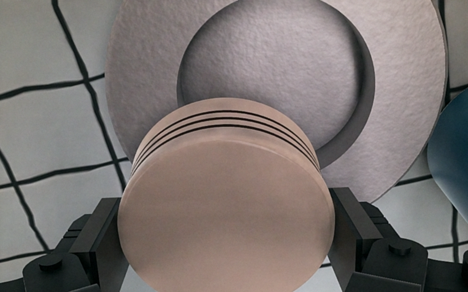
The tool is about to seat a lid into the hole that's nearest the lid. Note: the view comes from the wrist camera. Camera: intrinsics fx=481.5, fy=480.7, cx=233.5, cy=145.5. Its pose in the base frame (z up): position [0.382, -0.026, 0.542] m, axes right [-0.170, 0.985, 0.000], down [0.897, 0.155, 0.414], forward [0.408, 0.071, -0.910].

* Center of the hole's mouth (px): [275, 94]
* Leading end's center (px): [226, 184]
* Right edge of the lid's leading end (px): [319, 176]
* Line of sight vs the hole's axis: 19.0°
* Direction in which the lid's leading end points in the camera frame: [-0.02, -0.47, 0.88]
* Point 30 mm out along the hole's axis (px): [284, 128]
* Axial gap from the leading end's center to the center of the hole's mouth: 14 mm
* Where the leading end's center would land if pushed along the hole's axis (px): [226, 165]
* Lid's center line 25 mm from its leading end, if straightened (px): [224, 226]
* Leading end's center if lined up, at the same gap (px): [279, 108]

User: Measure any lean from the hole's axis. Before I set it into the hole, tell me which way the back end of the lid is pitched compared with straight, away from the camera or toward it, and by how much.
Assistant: Away from the camera by 3.8°

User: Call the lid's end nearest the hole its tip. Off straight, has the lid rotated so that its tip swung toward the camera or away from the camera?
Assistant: Toward the camera

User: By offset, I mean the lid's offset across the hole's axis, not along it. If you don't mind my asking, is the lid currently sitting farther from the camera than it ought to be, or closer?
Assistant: farther

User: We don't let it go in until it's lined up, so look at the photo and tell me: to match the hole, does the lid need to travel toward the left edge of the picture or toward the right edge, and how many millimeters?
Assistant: Toward the right edge, 19 mm

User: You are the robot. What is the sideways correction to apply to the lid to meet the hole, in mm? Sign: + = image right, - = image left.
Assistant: +19 mm

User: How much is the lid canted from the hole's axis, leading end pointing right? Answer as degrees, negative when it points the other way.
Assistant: -1.1

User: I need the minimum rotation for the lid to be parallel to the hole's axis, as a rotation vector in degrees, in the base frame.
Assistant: [2, -3, 0]

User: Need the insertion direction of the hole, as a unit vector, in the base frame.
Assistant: [0.00, 0.00, -1.00]

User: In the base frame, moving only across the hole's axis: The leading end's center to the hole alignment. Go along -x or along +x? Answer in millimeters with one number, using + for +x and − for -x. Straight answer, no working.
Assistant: -30

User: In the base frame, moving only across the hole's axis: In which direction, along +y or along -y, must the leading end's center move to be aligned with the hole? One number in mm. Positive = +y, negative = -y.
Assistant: 12
